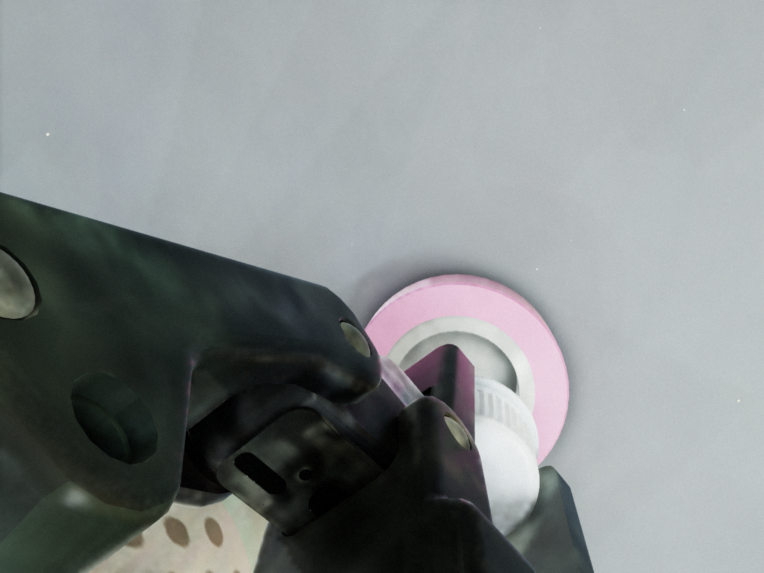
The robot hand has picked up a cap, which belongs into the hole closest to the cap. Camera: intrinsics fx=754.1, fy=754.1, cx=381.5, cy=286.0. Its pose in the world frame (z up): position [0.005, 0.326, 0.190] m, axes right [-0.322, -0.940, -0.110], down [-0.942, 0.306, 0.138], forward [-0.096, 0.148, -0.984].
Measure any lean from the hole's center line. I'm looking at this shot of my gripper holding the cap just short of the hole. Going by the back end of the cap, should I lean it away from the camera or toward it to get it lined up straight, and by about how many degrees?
Toward the camera, 7°

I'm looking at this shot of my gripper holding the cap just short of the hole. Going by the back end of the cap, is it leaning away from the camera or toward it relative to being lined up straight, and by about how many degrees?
Away from the camera, 7°

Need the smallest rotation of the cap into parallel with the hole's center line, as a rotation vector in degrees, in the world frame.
[3, 7, 0]

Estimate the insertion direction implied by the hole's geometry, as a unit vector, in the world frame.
[0.00, 0.00, -1.00]

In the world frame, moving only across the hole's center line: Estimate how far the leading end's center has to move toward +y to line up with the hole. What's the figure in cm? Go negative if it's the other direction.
+0.2

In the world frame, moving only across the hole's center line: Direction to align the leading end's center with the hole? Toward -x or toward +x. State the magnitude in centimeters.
0.1 cm +x

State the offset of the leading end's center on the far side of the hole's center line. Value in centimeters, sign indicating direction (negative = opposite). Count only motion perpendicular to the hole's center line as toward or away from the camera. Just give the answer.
0.0

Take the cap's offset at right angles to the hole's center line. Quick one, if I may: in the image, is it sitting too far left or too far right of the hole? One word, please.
right

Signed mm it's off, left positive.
-2 mm

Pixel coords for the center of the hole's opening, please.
(455, 392)

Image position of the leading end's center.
(464, 440)

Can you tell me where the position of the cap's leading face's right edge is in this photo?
(538, 444)

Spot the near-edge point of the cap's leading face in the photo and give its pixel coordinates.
(466, 373)

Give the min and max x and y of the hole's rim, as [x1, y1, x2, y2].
[393, 331, 519, 452]

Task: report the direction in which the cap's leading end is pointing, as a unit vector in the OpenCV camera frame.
[0.11, -0.26, 0.96]

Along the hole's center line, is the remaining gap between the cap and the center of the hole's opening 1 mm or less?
no

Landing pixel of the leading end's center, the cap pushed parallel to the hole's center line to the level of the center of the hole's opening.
(465, 393)
